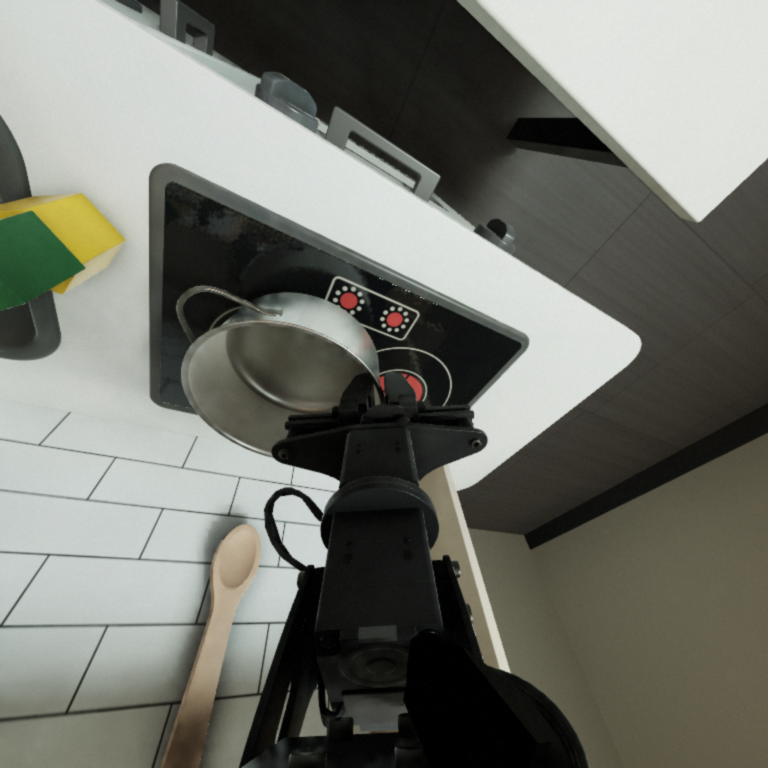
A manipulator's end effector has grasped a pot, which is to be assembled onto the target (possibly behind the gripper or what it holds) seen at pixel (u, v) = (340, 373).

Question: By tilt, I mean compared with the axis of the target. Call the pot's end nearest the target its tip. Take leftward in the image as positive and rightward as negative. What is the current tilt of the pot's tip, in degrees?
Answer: -7°
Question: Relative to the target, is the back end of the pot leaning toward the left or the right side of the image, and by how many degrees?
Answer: Toward the left side, 7 degrees
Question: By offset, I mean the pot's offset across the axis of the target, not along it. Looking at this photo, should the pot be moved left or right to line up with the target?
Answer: It should be moved right.
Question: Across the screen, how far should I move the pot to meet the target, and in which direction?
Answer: 27 mm to the right
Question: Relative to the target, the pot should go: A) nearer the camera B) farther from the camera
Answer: B
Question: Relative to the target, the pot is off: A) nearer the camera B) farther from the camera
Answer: A
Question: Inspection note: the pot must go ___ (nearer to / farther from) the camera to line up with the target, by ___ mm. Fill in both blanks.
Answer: Farther from, 24 mm
